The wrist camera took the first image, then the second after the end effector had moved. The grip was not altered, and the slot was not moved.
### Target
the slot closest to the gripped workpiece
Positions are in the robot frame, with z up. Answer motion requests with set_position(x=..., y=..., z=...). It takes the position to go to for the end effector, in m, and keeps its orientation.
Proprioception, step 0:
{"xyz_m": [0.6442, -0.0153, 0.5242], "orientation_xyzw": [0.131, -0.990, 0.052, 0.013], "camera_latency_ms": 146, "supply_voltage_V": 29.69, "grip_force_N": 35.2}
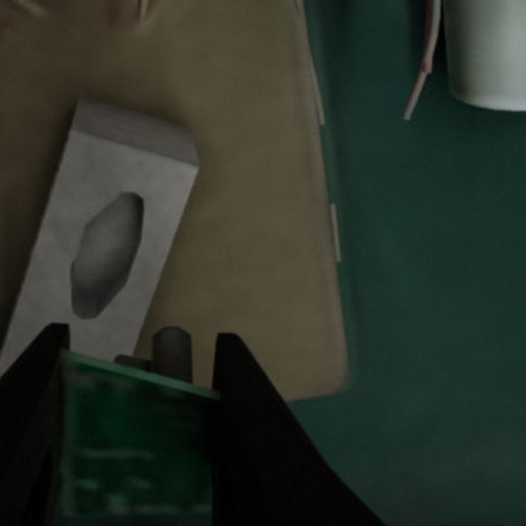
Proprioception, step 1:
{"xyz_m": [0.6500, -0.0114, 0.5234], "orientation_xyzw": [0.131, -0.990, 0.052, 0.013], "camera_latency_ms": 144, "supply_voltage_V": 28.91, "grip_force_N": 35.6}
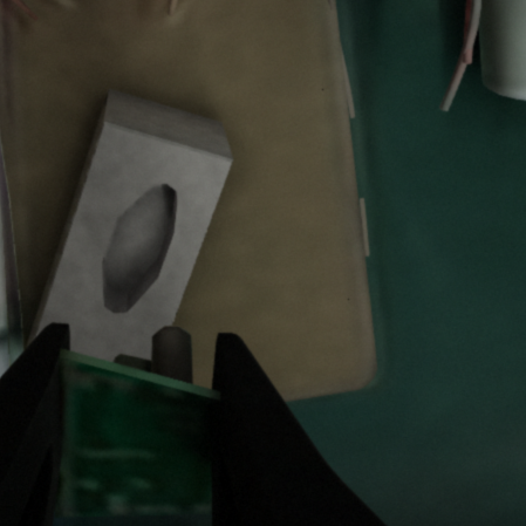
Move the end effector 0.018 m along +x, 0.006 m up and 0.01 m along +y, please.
set_position(x=0.6680, y=-0.0014, z=0.5294)
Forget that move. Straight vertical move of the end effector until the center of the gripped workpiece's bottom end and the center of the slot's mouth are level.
set_position(x=0.6500, y=-0.0114, z=0.4857)
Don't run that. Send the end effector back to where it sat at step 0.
set_position(x=0.6442, y=-0.0153, z=0.5242)
